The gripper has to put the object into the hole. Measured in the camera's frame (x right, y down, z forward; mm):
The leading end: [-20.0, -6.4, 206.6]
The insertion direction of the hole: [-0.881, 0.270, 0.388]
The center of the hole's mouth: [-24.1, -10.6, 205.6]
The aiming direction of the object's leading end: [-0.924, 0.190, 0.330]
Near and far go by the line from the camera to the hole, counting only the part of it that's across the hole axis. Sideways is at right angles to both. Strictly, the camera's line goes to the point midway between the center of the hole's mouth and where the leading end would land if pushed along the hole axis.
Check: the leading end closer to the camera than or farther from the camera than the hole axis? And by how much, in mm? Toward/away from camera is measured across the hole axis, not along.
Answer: 2 mm farther

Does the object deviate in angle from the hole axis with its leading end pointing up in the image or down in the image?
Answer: up

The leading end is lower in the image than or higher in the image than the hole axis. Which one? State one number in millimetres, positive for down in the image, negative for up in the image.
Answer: +5

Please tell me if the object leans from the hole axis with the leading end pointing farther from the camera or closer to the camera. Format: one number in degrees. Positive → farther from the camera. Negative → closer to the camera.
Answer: -3
